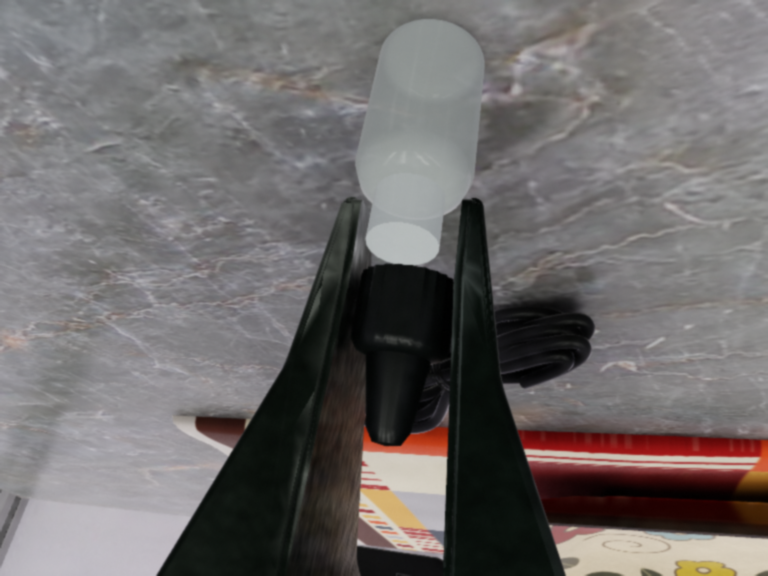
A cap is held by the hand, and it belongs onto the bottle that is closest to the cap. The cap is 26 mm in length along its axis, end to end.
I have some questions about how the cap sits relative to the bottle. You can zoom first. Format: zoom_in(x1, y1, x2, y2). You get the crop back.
zoom_in(190, 170, 520, 500)
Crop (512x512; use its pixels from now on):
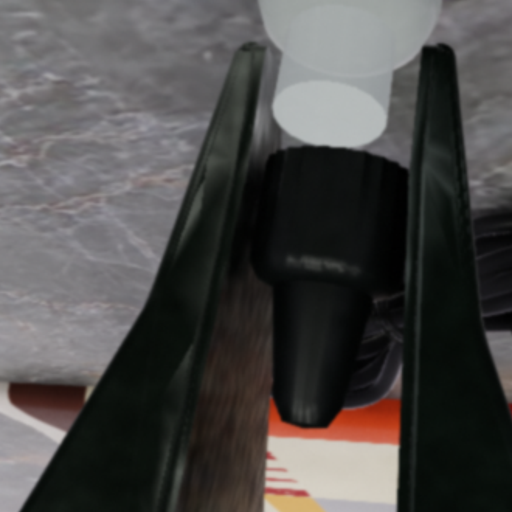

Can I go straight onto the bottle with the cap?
Not yet. Swing the cap's tail end 14 degrees toward the viewer, pivoting on its leading end. Shift the cap 1.9 mm to the left and 3.5 mm toward the viewer. Then guide it straight on.
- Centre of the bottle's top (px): [329, 116]
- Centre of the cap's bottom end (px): [340, 171]
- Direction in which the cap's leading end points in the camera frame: [0.14, -0.95, 0.29]
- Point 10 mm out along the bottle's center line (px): [315, 200]
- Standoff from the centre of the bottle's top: 4.1 mm
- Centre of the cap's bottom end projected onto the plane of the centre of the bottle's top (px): [345, 138]
